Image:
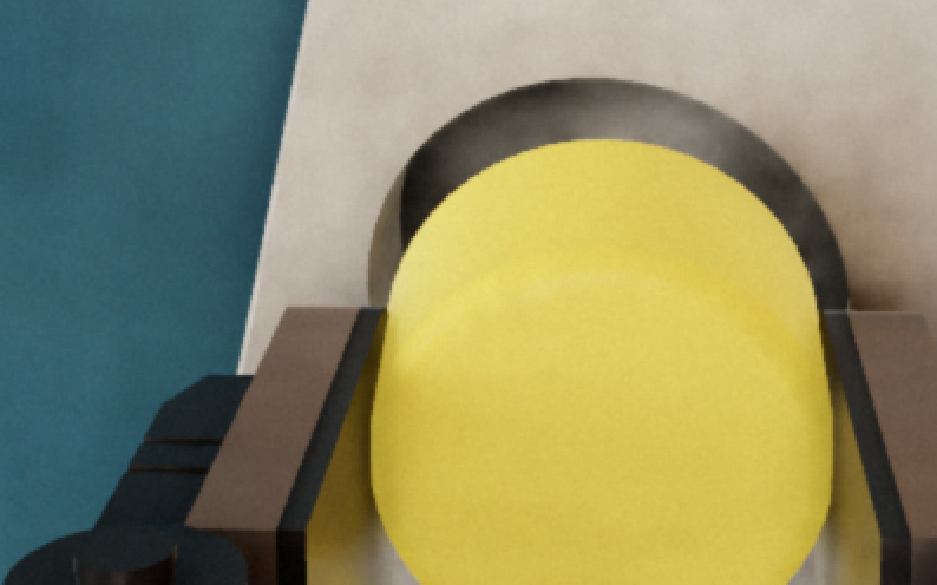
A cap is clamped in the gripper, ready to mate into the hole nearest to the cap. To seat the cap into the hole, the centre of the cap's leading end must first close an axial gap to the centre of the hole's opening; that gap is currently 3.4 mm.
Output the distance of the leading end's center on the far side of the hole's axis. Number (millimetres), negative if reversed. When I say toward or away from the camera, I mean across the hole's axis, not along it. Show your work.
Leading end at [602, 335], hole at [604, 304]
Gap along the axis ≈ 3.4 mm
Pushed straight in, it lands at [609, 312]
Its miss has a component of 6.7 px further from the camera
Scale that way ≈ 12.12 px/mm
Offset = 6.7 / 12.12 = 0.6 mm
Final answer: 0.6
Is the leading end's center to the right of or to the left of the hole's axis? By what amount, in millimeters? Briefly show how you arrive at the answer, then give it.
Leading end at [602, 335], hole at [604, 304]
Gap along the axis ≈ 3.4 mm
Pushed straight in, it lands at [609, 312]
Its miss has a component of 6.4 px to the right
Scale that way ≈ 13.72 px/mm
Offset = 6.4 / 13.72 = 0.5 mm
Final answer: Right, 0.5 mm
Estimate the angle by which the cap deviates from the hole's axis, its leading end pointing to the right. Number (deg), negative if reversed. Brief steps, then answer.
Leading end at [602, 335]
10 mm back along its center line: [601, 410]
If it were straight, that would be at [581, 408]
The difference has a component of 20.3 px to the right
At about 14.88 px/mm, that's 20.3 / 14.88 = 1.4 mm
Its tail end leans asin(1.4 / 10) = 8° that way, so its leading end points to the left
Final answer: -8
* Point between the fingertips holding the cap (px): [604, 482]
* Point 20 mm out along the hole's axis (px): [560, 452]
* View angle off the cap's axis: 29°
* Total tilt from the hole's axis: 8°
